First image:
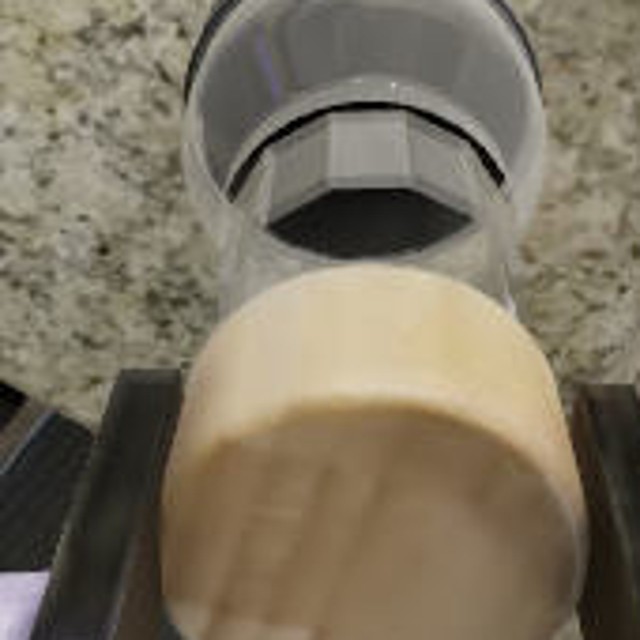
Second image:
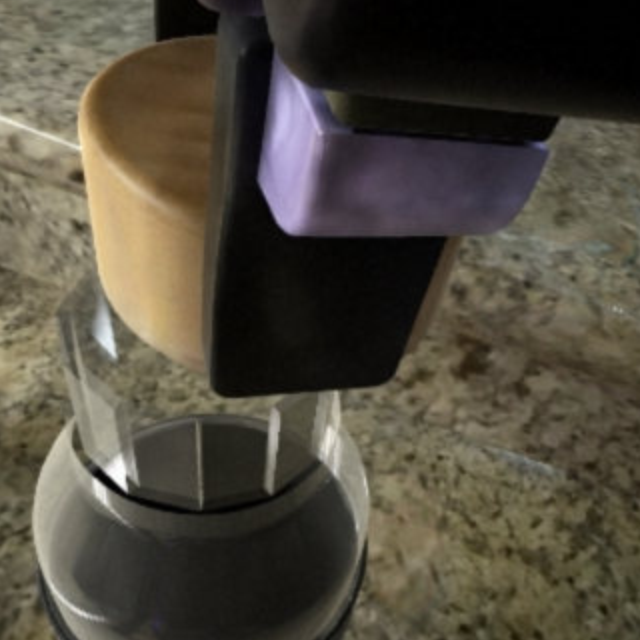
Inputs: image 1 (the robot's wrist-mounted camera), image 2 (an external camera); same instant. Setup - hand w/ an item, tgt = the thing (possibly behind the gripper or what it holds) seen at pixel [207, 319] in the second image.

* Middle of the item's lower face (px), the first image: (371, 420)
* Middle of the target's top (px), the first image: (372, 312)
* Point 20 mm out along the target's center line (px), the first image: (376, 413)
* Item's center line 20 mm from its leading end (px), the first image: (370, 547)
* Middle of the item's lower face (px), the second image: (278, 266)
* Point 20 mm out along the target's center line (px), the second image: (205, 205)
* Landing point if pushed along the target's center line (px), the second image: (274, 314)
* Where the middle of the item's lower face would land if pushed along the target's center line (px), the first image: (369, 374)
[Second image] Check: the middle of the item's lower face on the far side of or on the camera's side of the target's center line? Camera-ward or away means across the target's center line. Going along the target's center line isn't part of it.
Far side
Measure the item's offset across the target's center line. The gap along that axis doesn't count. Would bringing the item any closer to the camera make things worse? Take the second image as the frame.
No
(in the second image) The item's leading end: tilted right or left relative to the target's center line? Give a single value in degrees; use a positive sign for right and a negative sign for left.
-1
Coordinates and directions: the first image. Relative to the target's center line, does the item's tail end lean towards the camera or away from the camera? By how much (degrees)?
Away, 1°
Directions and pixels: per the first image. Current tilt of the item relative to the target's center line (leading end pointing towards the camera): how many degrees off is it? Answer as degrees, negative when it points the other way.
+1
